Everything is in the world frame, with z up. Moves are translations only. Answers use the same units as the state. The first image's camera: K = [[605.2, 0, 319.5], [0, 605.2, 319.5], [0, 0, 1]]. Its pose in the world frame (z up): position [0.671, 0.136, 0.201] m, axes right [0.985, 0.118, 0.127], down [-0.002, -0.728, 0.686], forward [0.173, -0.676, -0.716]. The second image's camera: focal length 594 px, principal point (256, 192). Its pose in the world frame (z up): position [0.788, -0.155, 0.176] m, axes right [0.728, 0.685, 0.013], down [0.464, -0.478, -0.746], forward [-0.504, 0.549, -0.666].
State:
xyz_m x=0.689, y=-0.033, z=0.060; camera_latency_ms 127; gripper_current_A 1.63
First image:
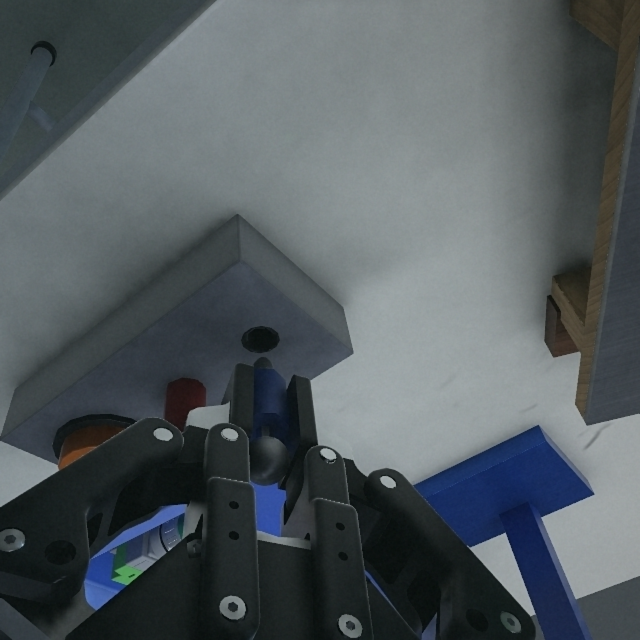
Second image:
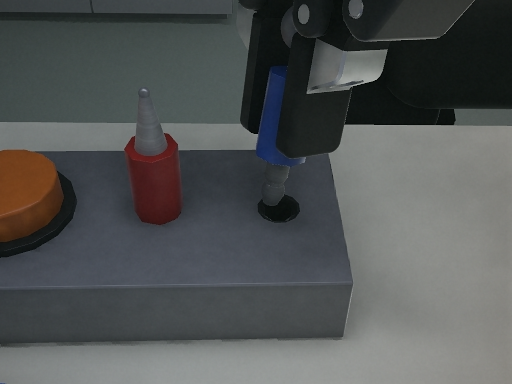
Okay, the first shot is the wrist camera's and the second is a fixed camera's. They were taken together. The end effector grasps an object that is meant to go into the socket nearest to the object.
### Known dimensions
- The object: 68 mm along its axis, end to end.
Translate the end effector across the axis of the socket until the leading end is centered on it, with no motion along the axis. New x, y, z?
x=0.688, y=-0.027, z=0.060
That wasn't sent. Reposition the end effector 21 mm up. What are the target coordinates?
x=0.689, y=-0.033, z=0.081
